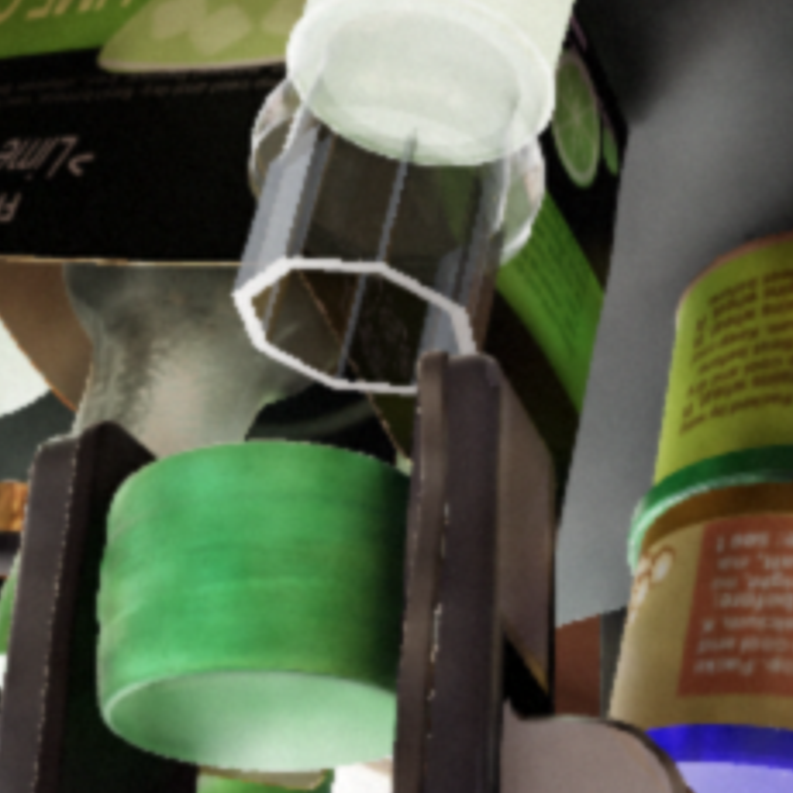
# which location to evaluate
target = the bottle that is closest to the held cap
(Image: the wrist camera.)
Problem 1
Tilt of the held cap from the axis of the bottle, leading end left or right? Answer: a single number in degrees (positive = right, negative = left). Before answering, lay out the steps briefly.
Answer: Leading end at (275, 508)
10 mm back along its center line: (271, 628)
If it were straight, that would be at (244, 625)
The difference has a component of 27.3 px right
At about 13.26 px/mm, that's 27.3 / 13.26 = 2.1 mm
Its rear end leans asin(2.1 / 10) = 12° that way, so its leading end points left
Answer: -12
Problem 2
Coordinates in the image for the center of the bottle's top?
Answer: (355, 329)
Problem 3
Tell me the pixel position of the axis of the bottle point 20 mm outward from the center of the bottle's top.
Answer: (300, 545)
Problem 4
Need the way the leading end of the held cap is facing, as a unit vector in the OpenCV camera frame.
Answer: [0.02, -0.87, 0.50]
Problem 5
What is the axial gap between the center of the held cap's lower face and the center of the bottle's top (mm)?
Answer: 17.3
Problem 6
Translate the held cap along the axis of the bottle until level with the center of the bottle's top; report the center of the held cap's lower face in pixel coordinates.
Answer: (324, 325)
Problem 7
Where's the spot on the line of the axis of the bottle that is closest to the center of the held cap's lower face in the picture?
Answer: (308, 514)
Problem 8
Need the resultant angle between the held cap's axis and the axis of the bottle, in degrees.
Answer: 12
